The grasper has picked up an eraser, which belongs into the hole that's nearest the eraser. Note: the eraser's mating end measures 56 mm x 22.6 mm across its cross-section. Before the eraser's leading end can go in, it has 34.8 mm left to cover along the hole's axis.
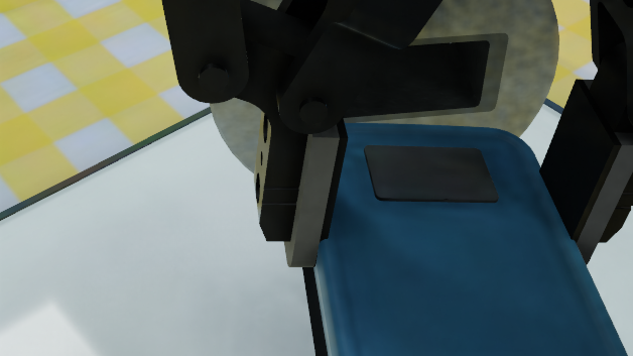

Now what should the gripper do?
Roll the eraser 8.4 degrees counterclockwise, as seen from its rear end. Shift the eraser 0.6 mm right and 3.5 mm farther from the camera. Then guide it straight in.
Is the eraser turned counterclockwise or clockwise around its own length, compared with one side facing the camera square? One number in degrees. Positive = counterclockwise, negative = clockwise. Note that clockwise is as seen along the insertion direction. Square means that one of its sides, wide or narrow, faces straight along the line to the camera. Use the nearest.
-23.9
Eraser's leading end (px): (405, 157)
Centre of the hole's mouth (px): (385, 82)
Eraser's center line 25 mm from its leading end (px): (426, 228)
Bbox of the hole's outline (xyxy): [282, 39, 490, 122]
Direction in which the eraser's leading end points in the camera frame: [-0.12, -0.66, 0.74]
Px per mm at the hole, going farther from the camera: 2.8
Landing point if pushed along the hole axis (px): (380, 73)
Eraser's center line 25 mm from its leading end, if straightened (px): (426, 230)
